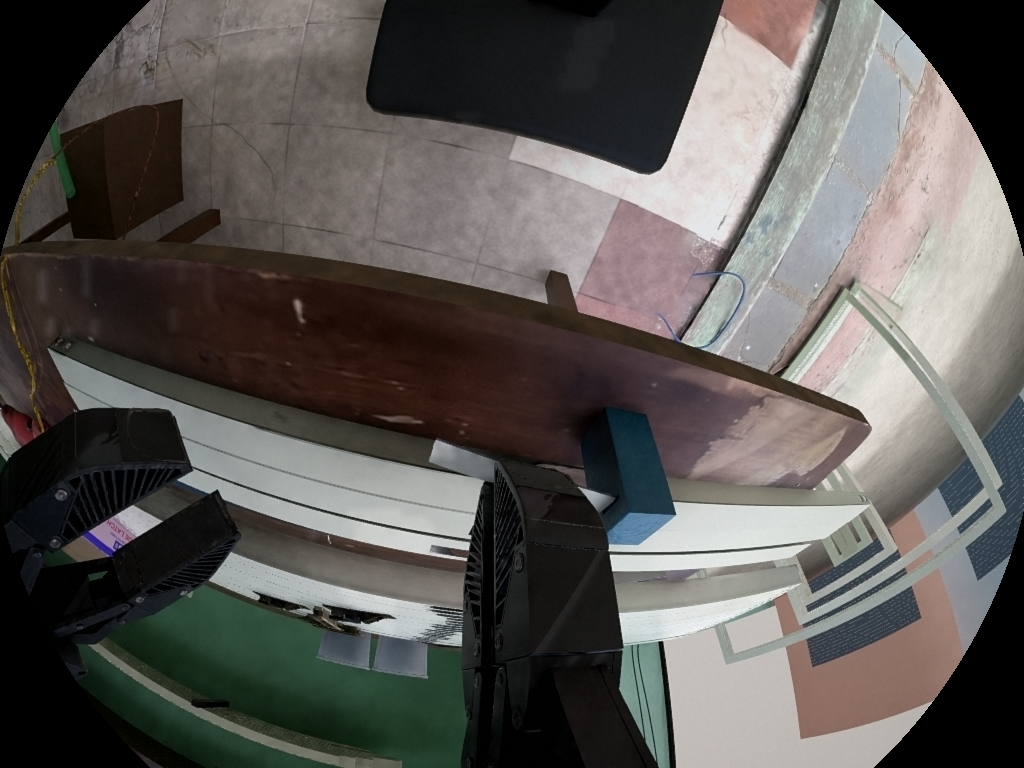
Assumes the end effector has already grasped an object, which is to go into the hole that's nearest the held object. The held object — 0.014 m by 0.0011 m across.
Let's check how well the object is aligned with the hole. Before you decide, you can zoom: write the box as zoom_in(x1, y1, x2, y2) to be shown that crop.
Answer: zoom_in(560, 440, 660, 540)
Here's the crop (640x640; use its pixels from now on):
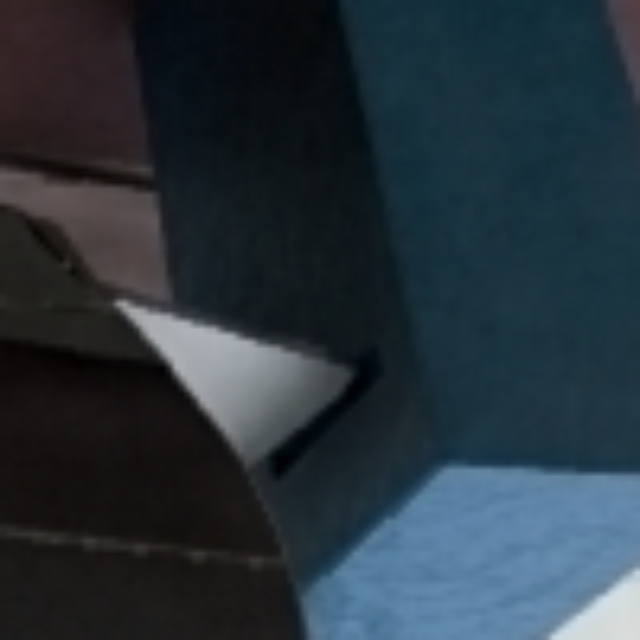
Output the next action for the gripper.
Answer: Tilt the object's tail end 9° toward the bottom of the picture, pivoting on its leading end. Twist it 2° clockwise, as seen from its tail end. Shift the object 1.7 mm further from the camera. Then guide it straight in.
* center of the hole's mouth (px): [323, 414]
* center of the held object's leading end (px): [303, 419]
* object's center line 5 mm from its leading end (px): [239, 401]
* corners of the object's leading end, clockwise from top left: [246, 462], [362, 358], [363, 372], [247, 476]
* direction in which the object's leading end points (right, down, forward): [0.92, 0.35, 0.16]
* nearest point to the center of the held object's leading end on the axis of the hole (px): [292, 412]
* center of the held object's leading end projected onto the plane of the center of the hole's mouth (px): [334, 421]
